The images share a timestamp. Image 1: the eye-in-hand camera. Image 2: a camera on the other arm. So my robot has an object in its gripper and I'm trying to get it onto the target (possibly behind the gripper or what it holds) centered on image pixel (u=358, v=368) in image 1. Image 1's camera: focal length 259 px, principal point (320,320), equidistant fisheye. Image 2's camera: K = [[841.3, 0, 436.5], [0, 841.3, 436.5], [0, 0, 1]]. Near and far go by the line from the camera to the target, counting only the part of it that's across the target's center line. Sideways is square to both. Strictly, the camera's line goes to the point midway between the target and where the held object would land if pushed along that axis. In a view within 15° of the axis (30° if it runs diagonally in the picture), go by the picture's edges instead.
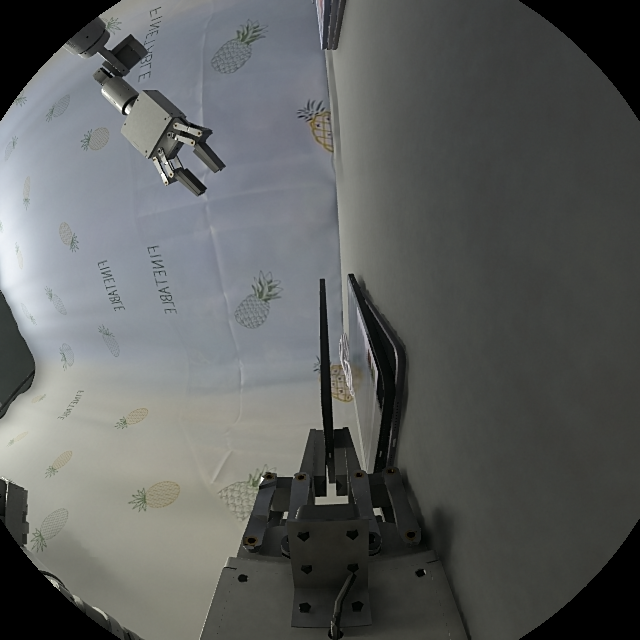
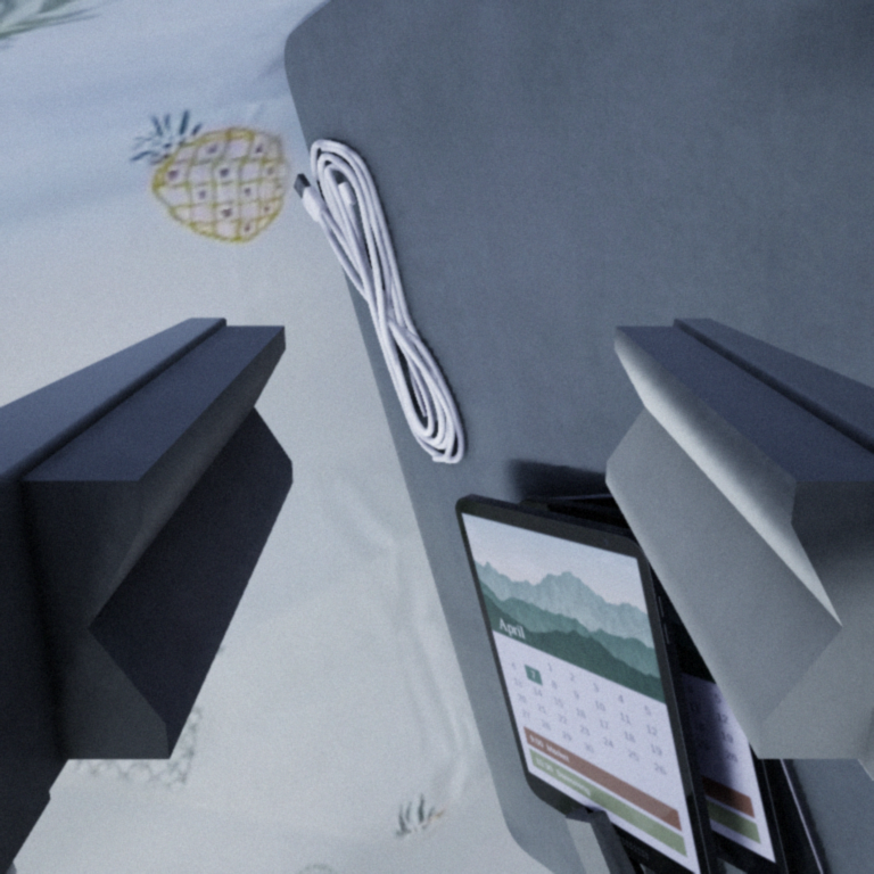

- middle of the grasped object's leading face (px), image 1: (330,371)
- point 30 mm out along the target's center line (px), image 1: (327,371)
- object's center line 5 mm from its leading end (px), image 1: (325,371)
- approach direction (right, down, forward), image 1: [1.00, -0.07, -0.03]
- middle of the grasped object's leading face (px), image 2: (584,683)
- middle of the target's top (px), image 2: (642,683)
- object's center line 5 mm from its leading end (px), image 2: (577,689)
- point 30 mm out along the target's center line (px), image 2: (602,714)
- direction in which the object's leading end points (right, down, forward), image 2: [0.78, -0.35, 0.52]
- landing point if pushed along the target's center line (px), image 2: (621,657)
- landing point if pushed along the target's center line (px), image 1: (357,369)

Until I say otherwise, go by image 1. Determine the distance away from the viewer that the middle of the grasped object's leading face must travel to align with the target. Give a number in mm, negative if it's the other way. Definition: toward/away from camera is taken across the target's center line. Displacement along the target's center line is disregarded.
-16

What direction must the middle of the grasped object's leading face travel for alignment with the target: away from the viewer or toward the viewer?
toward

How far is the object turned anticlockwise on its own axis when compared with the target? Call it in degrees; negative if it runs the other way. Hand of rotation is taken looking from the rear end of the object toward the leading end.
-3

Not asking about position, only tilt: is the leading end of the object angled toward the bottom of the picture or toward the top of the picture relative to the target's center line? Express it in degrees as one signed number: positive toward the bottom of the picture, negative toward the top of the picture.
1
